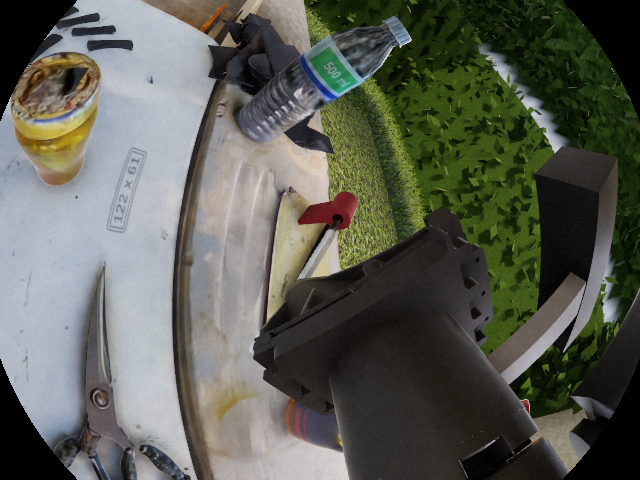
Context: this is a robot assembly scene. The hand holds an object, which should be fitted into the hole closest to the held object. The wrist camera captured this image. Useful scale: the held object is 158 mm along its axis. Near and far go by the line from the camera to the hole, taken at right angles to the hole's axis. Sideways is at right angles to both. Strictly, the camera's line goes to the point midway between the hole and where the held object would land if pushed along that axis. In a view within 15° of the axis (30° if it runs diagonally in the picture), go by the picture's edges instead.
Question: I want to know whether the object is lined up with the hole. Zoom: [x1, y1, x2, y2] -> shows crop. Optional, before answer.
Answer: [290, 180, 390, 280]
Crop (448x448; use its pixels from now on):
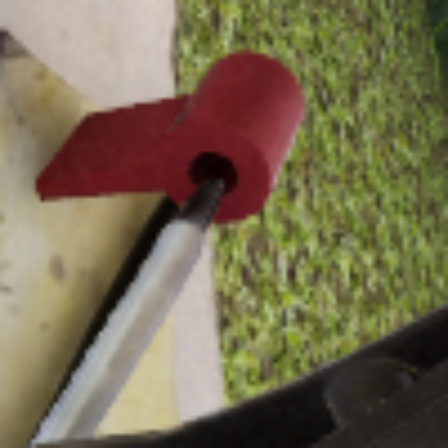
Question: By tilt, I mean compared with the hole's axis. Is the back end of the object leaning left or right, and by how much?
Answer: Left, 2°
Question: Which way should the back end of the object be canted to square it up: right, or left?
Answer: It should be canted right.
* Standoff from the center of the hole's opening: 2 mm
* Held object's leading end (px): (216, 182)
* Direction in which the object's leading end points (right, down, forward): [0.39, -0.60, 0.70]
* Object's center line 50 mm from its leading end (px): (134, 317)
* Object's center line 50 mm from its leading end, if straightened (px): (147, 316)
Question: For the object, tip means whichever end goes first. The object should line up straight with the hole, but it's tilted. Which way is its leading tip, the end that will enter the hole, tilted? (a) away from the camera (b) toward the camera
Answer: b
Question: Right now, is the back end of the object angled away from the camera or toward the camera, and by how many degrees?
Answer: Away from the camera, 2 degrees
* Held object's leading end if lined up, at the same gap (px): (210, 178)
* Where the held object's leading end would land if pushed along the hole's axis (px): (219, 178)
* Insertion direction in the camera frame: [0.34, -0.59, 0.73]
